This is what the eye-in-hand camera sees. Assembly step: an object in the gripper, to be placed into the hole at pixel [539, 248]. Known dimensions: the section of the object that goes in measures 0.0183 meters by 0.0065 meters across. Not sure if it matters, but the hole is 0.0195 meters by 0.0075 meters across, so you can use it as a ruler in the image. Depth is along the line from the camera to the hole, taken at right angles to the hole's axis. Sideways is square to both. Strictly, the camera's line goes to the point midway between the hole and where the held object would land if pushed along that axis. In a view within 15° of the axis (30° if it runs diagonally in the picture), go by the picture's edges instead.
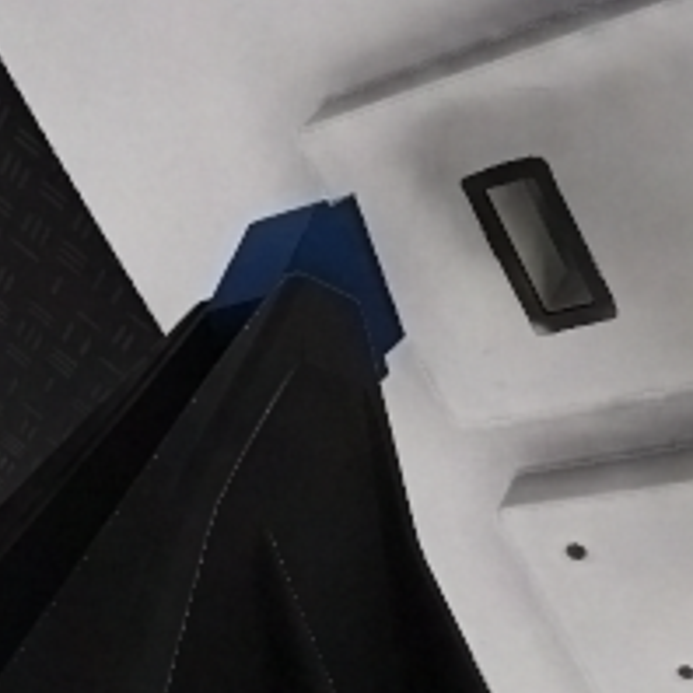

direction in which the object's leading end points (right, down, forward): [0.42, -0.18, 0.89]
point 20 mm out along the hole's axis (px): (488, 341)
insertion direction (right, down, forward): [0.42, -0.43, 0.80]
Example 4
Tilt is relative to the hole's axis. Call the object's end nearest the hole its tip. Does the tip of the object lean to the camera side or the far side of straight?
It leans to the far side, by 14°.
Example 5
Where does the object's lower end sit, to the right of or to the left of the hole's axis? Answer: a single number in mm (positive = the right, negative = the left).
-17.1
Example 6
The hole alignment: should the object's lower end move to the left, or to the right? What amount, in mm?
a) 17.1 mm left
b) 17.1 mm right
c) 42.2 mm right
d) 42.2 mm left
b
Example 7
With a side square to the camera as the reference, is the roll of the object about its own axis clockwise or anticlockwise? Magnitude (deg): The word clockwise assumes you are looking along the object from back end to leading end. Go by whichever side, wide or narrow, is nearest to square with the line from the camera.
clockwise, 19°
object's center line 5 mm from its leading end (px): (340, 284)
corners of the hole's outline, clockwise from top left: (481, 190), (533, 175), (596, 305), (544, 317)
